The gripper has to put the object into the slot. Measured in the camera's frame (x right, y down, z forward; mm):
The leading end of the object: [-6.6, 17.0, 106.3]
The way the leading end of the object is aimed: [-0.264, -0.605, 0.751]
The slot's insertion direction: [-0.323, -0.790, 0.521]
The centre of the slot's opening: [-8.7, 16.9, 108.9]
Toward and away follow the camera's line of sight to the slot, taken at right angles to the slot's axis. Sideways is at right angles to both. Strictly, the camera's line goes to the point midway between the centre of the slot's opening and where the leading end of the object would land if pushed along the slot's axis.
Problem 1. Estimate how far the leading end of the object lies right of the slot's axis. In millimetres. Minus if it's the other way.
1.7
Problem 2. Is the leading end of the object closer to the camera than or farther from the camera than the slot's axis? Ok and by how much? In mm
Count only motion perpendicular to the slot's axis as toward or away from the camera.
closer, 2.0 mm
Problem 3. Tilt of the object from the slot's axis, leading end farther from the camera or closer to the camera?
farther
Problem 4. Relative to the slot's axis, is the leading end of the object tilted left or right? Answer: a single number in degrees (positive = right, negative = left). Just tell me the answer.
1
